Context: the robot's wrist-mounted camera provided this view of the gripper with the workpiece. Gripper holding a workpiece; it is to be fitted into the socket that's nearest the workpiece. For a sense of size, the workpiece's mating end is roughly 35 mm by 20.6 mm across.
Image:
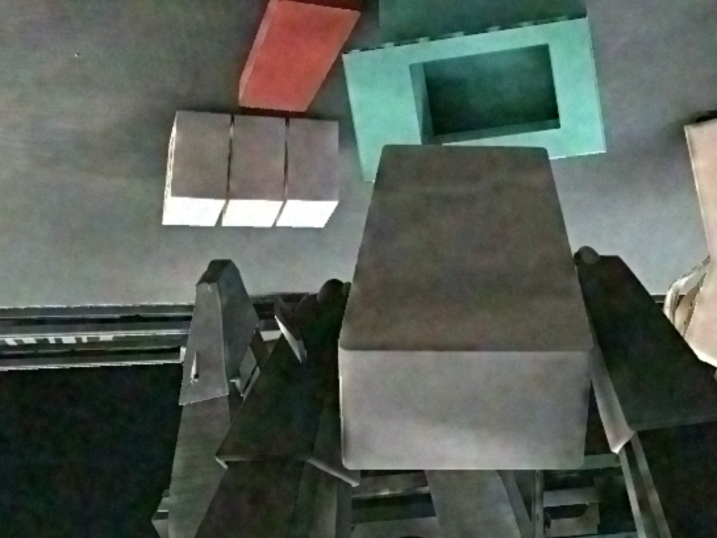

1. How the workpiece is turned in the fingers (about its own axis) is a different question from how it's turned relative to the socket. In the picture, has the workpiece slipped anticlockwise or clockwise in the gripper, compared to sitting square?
clockwise

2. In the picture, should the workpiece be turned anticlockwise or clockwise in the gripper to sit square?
anticlockwise

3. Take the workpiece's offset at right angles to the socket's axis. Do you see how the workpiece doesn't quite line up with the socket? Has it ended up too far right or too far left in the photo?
It's ended up too far left.

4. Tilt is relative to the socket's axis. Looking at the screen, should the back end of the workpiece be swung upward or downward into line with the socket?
upward

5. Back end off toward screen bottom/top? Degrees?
Toward screen bottom, 13°

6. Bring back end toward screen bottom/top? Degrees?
Toward screen top, 13°

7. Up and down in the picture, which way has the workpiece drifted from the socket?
Down

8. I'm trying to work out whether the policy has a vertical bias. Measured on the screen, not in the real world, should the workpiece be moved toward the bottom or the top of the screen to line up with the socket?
Top

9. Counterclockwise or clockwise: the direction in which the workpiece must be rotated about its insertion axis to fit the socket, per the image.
counterclockwise

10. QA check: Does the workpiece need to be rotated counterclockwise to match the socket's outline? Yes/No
Yes

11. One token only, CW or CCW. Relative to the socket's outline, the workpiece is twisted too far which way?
CW

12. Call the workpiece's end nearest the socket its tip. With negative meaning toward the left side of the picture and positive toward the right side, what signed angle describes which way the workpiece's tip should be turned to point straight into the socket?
+8°
